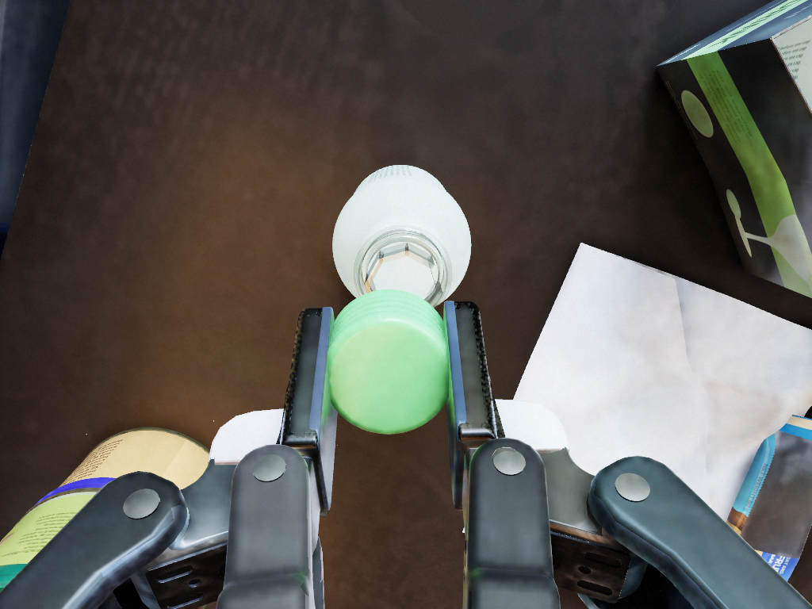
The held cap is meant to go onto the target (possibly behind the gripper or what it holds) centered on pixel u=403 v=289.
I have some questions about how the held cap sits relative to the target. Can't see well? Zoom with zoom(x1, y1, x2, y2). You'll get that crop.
zoom(260, 190, 500, 430)
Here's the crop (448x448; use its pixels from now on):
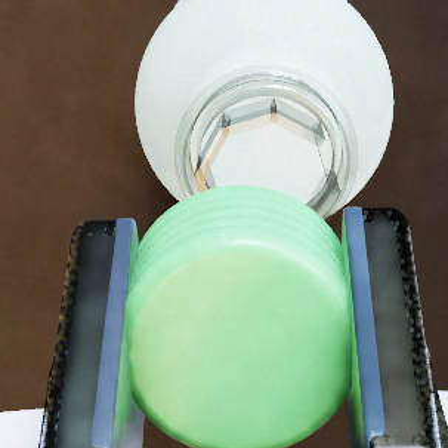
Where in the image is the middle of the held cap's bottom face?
(240, 287)
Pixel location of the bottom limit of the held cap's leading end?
(241, 387)
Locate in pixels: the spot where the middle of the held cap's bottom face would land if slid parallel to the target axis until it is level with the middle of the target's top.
(243, 216)
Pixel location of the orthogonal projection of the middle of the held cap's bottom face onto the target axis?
(269, 250)
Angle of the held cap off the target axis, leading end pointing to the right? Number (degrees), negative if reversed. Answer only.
0
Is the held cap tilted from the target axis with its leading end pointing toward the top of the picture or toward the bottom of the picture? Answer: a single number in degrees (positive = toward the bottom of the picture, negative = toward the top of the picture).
-6
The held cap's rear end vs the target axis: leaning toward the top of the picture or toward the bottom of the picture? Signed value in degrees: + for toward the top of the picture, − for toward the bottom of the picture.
-6
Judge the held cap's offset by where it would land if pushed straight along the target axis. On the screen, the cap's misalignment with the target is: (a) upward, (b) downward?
(b) downward
